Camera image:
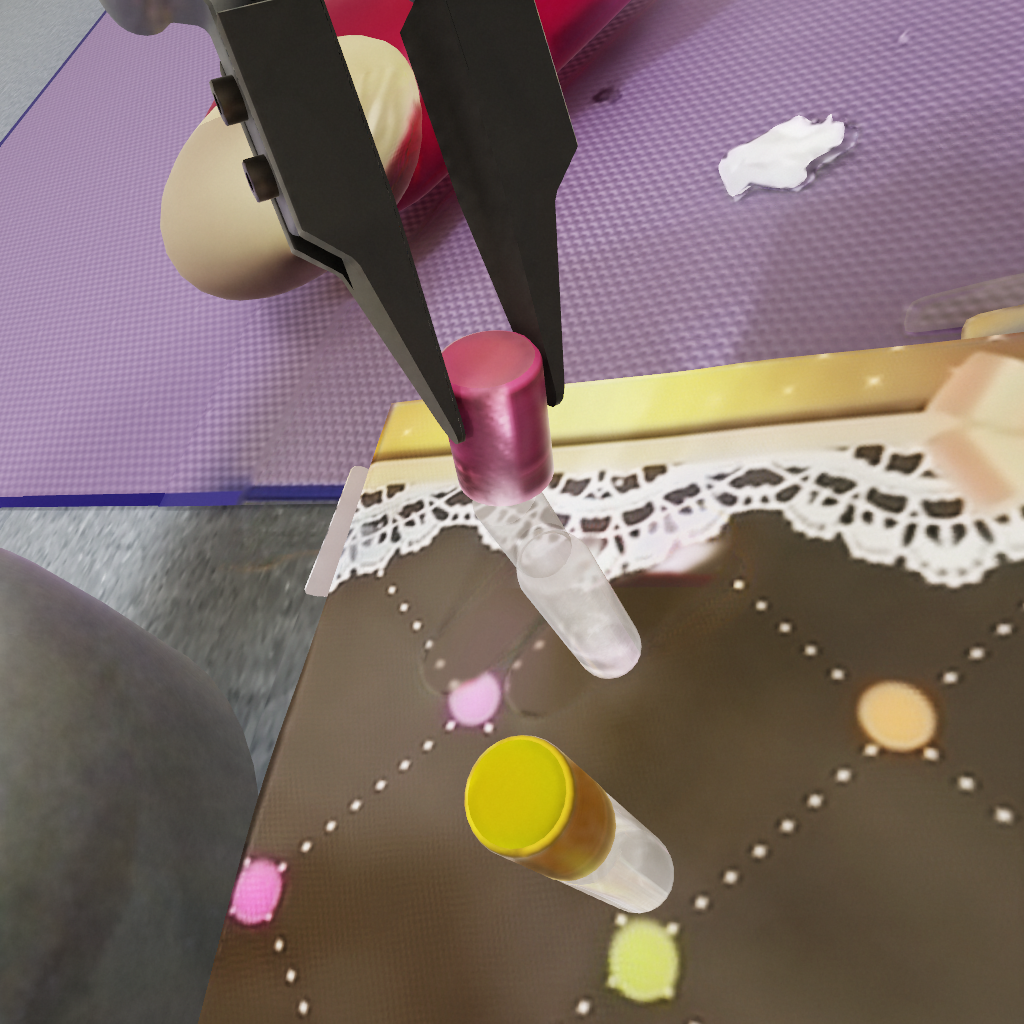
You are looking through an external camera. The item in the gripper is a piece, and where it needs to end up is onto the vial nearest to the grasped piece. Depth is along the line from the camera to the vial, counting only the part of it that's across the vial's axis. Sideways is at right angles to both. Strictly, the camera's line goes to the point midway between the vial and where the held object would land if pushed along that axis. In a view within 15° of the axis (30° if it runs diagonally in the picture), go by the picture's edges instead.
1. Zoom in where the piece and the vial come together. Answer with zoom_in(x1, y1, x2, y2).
zoom_in(360, 270, 640, 550)
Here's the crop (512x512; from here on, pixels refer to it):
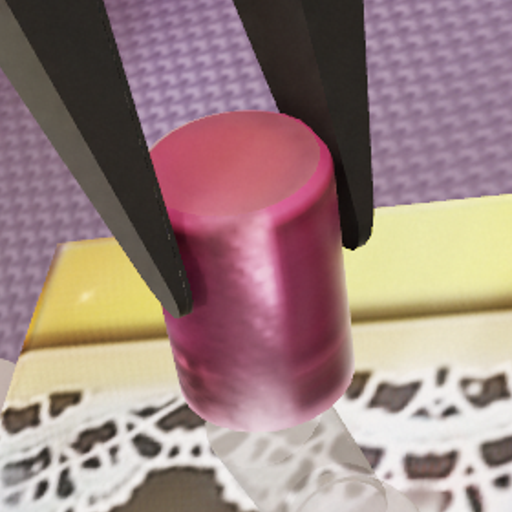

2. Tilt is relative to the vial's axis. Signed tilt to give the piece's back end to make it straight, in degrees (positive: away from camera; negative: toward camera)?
-4°

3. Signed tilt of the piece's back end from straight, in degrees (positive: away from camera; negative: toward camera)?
+4°

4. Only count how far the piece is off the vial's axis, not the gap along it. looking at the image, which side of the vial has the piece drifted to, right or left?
right

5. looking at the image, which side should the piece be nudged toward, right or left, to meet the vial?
left

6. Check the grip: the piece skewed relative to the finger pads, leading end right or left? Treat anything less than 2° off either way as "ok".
ok

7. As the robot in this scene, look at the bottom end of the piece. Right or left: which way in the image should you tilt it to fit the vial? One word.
right
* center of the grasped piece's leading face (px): (266, 369)
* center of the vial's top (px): (263, 412)
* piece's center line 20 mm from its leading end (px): (237, 196)
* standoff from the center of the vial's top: 6 mm
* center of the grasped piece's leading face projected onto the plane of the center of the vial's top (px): (289, 404)
